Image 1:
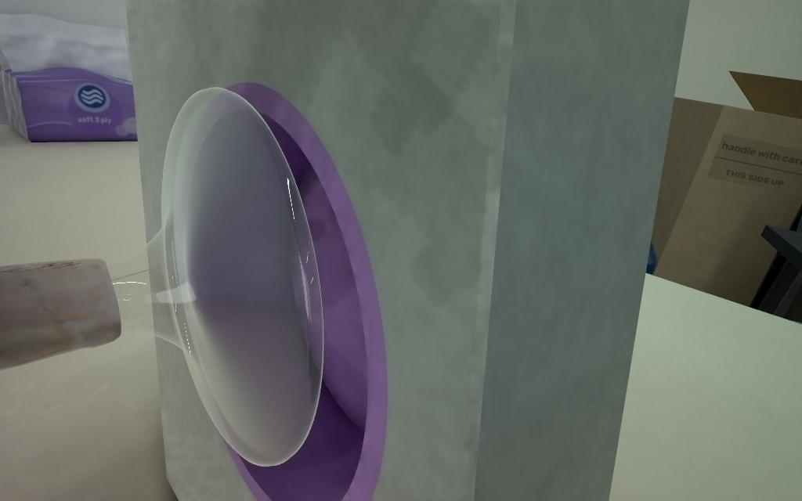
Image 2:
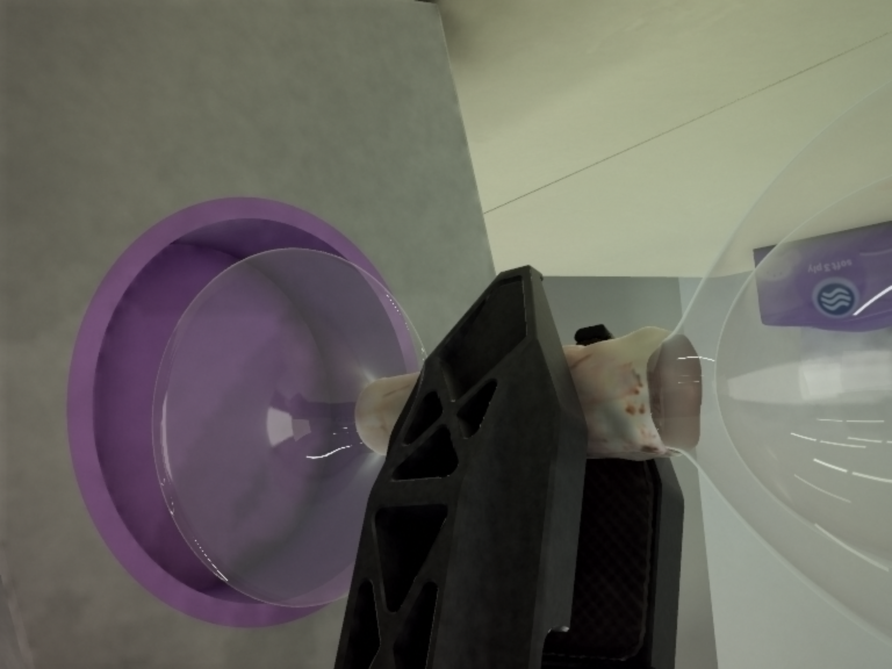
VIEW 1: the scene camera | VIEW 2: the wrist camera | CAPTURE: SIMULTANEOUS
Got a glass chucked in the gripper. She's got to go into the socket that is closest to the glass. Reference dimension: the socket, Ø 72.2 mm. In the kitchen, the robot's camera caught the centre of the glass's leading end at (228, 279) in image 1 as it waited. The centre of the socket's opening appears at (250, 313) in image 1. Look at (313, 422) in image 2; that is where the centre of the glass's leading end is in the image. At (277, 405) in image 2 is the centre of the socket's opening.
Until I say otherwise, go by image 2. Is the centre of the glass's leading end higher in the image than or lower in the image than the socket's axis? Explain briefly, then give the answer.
Leading end at (313, 422), socket at (277, 405)
Gap along the axis ≈ 1.3 mm
Pushed straight in, it lands at (308, 423)
Its miss has a component of 19.7 px down in the image
Scale that way ≈ 5.19 px/mm
Offset = 19.7 / 5.19 = 3.8 mm
Answer: Lower
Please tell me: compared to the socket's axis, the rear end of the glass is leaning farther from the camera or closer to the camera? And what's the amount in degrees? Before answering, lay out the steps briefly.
If it were straight, the glass would be seen about 39° from end-on
It's seen about 39° from end-on
Its rear end leans 39 - 39 = 0°
Answer: 0 degrees
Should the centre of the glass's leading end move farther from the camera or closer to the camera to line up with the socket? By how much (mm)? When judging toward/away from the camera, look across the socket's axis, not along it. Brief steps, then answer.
Image 2: leading end at (313, 422), socket at (277, 405)
Image 1: leading end at (228, 279), socket at (250, 313)
Let g be the gap along the axis, d the offset away from image 2's camera, and s the offset downward in image 2
s ≈ 3.8 mm
In image 2 it looks 6.5 mm out along the axis: 0.6 g + 0.8 d - 0.02 s = 6.5
In image 1 it looks 2.6 mm out along the axis: 0.93 g + 0.3 d - 0.2 s = 2.6
Solving: g = 1.3 mm, d = 7.3 mm
Answer: Closer, 7.3 mm
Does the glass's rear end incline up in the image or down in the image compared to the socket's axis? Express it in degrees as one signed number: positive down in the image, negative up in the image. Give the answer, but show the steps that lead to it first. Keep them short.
Leading end at (313, 422)
50 mm back along its center line: (515, 406)
If it were straight, that would be at (516, 408)
The difference has a component of 1.9 px up in the image
At about 6.42 px/mm, that's 1.9 / 6.42 = 0.3 mm
Its rear end leans asin(0.3 / 50) = 0° that way
Answer: 0
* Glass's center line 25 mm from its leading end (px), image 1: (70, 305)
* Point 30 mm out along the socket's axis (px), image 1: (49, 356)
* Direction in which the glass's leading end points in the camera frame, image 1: [0.76, -0.13, 0.64]
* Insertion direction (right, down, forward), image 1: [0.76, -0.12, 0.64]
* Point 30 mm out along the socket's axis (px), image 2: (387, 395)
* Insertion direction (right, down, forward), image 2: [-0.74, 0.11, 0.66]
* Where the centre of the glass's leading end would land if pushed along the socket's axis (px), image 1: (235, 277)
